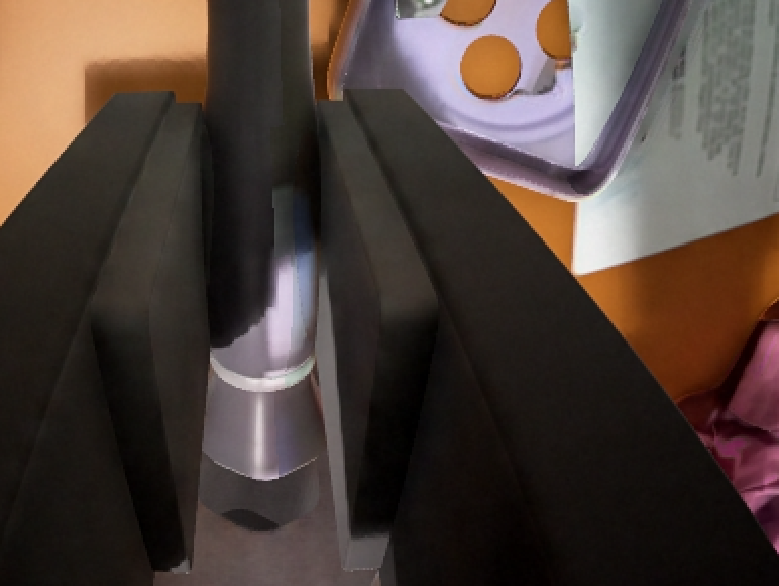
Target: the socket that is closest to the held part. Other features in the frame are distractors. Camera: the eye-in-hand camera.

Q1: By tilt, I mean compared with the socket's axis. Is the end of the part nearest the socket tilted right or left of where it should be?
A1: right
